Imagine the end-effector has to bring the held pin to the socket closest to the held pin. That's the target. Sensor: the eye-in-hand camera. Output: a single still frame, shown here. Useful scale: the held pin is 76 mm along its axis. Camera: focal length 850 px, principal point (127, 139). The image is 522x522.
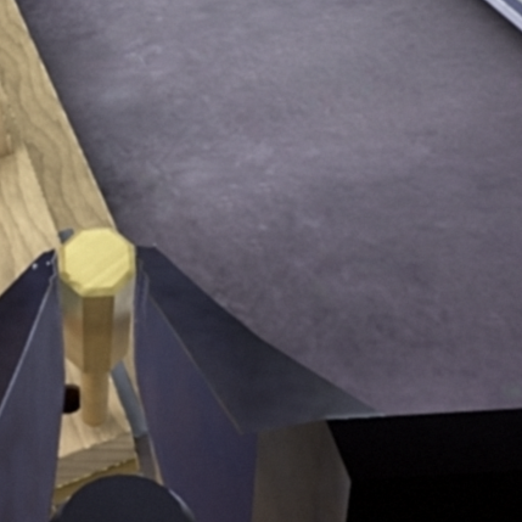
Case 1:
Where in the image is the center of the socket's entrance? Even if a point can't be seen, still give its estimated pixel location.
(68, 398)
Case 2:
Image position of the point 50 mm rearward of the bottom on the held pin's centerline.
(95, 326)
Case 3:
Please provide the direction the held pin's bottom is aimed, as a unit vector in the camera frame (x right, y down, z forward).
[-0.04, 0.58, 0.82]
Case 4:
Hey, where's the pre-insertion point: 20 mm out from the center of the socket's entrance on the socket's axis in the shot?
(54, 349)
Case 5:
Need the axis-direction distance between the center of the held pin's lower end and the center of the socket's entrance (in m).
0.0019 m
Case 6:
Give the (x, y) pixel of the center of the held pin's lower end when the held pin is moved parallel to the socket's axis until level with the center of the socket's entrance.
(95, 419)
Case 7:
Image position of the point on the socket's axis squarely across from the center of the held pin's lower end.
(67, 394)
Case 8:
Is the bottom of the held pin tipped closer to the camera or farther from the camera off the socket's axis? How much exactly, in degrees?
Farther, 14°
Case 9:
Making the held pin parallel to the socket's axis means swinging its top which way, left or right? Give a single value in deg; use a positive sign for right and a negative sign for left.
-5
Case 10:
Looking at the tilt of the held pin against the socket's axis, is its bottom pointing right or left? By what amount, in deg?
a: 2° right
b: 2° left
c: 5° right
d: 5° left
d
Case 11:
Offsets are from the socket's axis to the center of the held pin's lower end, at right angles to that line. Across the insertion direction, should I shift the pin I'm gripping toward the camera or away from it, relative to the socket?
I should shift it away from the camera.
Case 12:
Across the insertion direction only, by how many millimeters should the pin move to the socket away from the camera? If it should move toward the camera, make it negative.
+7.2 mm
